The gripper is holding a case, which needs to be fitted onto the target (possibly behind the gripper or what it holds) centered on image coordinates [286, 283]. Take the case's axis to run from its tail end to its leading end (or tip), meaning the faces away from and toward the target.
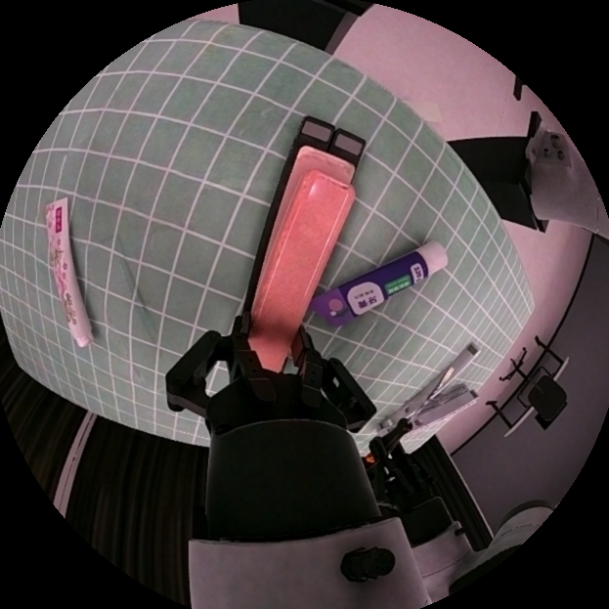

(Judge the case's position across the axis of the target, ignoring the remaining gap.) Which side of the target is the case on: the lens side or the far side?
the lens side
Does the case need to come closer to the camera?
No.
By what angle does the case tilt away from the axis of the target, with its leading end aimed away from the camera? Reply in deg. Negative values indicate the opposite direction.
+1.8
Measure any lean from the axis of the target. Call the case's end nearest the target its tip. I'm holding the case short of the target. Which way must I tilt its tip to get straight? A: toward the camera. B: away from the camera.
A
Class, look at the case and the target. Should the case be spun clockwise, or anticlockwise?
anticlockwise
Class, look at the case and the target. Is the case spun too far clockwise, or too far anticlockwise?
clockwise
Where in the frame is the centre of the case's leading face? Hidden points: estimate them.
[287, 282]
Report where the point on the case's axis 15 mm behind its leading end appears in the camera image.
[289, 288]
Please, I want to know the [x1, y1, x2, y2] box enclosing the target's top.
[244, 183, 339, 358]
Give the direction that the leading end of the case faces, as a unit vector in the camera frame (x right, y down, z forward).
[-0.18, -0.46, 0.87]
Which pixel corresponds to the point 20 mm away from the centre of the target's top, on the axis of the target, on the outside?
[289, 292]
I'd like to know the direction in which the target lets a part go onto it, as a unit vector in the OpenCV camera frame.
[-0.18, -0.48, 0.86]
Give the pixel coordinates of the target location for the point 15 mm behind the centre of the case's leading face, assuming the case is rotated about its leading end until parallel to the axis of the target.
[289, 289]
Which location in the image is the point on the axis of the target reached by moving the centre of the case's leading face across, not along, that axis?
[287, 285]
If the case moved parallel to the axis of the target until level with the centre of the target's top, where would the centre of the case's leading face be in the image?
[286, 280]
